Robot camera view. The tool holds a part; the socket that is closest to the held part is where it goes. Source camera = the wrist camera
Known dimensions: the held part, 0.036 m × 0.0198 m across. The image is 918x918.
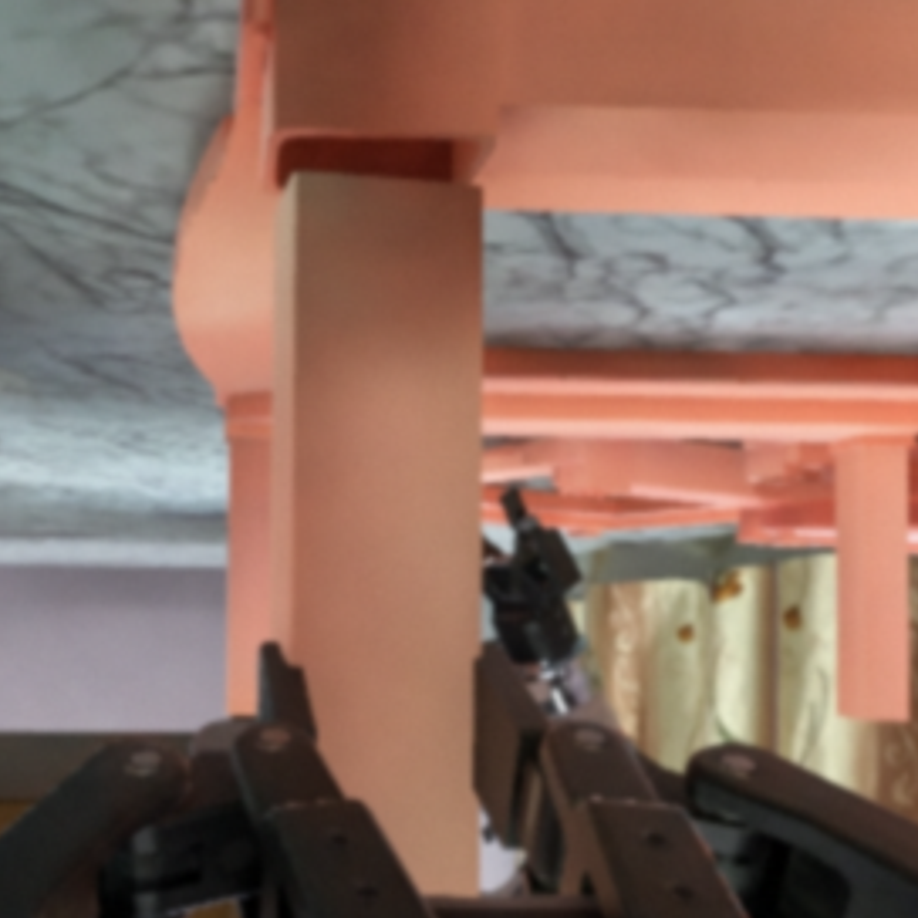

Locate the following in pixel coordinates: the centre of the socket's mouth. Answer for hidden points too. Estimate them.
(373, 166)
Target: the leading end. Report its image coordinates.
(374, 203)
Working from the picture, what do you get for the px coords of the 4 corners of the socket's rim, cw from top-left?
(279, 134), (489, 139), (455, 194), (270, 189)
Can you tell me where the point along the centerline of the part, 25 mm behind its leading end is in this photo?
(373, 333)
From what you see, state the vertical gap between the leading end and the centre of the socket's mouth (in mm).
5.0
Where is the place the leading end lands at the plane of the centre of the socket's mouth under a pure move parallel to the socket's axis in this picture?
(374, 177)
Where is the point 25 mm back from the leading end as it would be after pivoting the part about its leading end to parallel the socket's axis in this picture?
(373, 333)
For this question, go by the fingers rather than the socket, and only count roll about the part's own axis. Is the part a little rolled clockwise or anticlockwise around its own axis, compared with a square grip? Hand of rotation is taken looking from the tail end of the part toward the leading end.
clockwise
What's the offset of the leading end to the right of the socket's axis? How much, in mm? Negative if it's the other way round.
0.3
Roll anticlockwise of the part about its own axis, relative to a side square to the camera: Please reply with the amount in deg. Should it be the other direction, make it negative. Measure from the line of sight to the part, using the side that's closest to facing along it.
-18
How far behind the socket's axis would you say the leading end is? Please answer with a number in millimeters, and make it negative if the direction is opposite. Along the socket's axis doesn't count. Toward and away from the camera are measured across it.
4.4
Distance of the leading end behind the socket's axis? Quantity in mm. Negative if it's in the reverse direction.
4.4
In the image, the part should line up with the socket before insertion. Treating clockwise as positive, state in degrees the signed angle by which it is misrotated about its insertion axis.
+7°
